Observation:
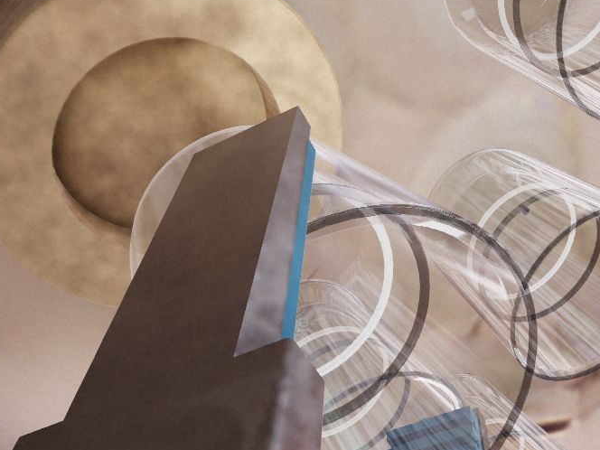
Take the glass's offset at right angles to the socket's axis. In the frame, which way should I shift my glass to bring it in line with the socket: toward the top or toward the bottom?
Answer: top
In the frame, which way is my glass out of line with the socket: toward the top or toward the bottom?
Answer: bottom
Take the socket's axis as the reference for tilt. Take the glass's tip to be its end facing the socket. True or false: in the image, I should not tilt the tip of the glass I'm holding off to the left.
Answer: False
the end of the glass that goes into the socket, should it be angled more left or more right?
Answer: left
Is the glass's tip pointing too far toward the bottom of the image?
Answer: Yes
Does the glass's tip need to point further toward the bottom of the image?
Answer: No
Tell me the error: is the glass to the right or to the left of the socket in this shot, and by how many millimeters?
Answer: To the right, 8.4 millimeters
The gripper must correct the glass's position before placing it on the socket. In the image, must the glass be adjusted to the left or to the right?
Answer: To the left
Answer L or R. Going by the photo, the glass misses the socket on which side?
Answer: R
